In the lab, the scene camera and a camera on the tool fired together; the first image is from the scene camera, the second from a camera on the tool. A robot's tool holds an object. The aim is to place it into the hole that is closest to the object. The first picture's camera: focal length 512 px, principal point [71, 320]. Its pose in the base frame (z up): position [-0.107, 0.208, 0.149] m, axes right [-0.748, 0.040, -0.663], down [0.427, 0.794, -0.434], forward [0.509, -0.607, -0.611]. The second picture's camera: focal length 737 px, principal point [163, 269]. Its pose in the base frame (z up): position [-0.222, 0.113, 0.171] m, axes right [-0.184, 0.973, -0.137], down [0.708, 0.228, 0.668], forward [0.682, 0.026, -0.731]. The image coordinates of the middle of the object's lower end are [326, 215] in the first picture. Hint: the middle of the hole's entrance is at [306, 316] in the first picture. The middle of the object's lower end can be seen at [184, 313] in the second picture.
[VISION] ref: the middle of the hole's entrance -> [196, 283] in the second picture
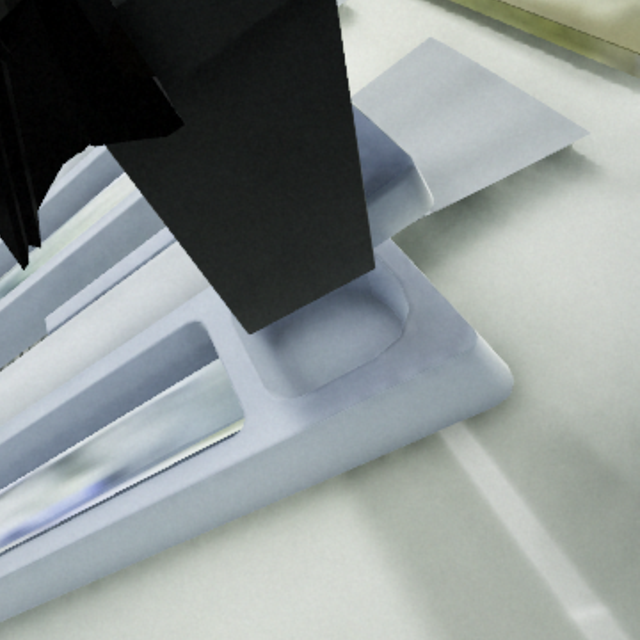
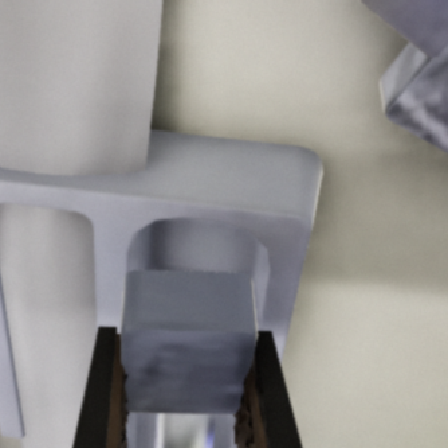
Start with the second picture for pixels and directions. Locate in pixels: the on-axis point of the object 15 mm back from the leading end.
[185, 367]

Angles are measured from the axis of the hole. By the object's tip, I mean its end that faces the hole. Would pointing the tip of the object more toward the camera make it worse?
Yes

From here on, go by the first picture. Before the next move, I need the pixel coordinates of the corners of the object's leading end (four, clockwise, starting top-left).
[239, 222], [358, 127], [442, 207], [293, 305]

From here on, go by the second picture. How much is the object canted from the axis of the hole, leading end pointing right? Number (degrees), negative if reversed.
-8

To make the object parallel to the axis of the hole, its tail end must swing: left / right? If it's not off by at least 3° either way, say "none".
left

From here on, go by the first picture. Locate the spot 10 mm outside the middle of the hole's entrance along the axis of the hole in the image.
[290, 299]

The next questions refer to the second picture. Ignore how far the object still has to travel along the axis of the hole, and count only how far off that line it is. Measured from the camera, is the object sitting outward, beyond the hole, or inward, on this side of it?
Inward

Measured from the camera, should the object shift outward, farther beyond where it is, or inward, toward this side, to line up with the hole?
Outward

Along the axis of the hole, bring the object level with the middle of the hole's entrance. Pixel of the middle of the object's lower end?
[197, 235]

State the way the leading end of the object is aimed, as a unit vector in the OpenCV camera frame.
[0.01, -0.74, 0.67]

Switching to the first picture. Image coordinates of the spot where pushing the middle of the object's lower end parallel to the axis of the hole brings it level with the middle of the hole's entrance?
[366, 277]

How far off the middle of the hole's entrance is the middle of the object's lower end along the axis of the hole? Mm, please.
28 mm

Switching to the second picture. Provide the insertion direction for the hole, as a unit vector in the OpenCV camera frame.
[0.14, -0.67, 0.73]
